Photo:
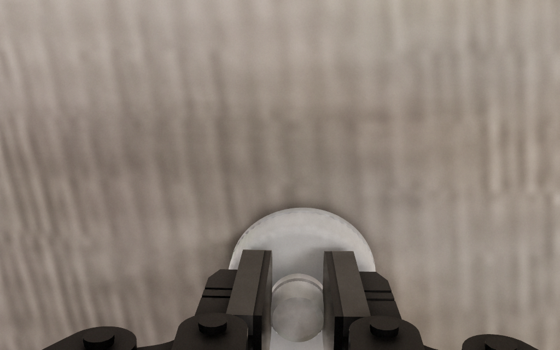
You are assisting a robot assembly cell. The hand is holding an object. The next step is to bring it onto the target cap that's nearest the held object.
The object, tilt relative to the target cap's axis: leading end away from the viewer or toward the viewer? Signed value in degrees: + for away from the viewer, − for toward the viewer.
2
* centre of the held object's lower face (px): x=298, y=299
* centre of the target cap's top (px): x=300, y=297
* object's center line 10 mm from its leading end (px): x=297, y=319
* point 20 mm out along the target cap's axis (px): x=298, y=342
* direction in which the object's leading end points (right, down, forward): [0.04, -0.30, 0.95]
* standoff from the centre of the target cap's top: 1.2 mm
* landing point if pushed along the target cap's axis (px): x=298, y=296
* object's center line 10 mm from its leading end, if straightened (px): x=296, y=320
